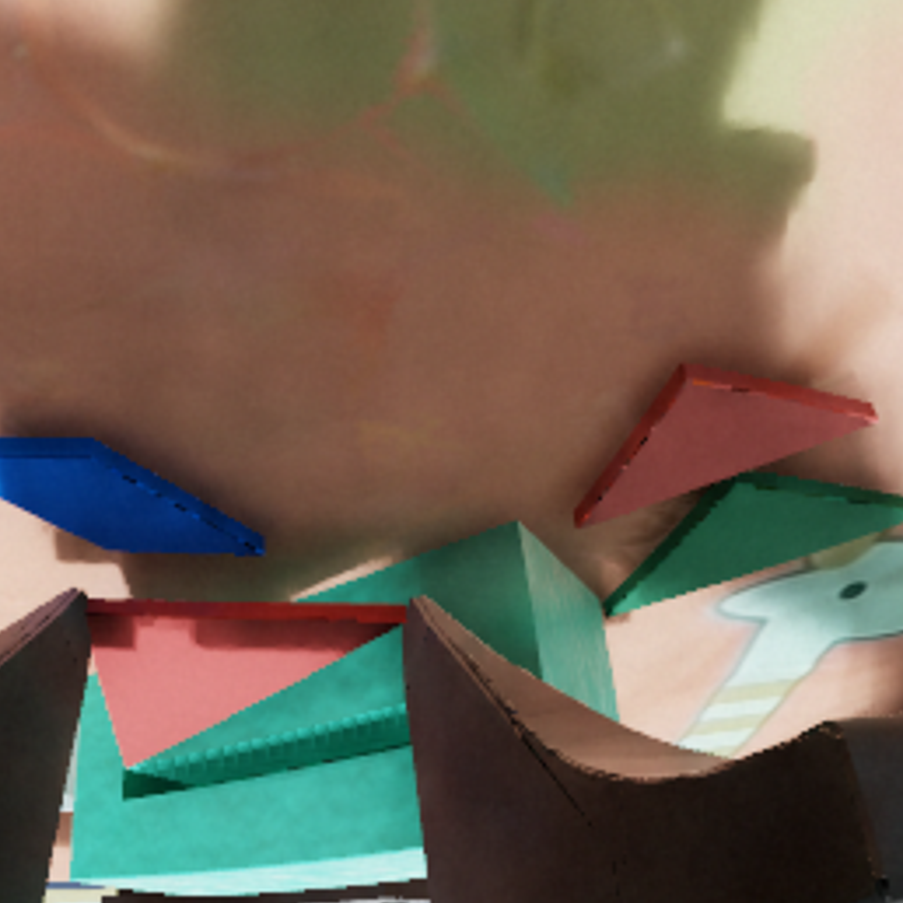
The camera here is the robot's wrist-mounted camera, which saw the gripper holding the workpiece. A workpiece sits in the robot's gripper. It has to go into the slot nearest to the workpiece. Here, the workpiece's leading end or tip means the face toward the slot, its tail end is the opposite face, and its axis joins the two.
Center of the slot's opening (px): (254, 759)
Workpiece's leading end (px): (248, 699)
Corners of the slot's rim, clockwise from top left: (123, 768), (431, 696), (434, 740), (121, 800)
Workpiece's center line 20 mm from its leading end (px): (176, 659)
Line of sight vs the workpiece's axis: 55.1°
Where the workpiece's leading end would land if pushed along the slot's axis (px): (272, 708)
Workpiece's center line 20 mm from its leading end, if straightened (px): (180, 675)

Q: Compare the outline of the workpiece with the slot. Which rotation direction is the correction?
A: Clockwise

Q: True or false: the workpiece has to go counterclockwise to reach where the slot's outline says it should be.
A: False.

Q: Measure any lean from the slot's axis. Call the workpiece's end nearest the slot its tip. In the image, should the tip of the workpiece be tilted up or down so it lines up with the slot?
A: up

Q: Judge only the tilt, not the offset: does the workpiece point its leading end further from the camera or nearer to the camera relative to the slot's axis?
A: Nearer

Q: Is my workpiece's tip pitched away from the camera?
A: No.
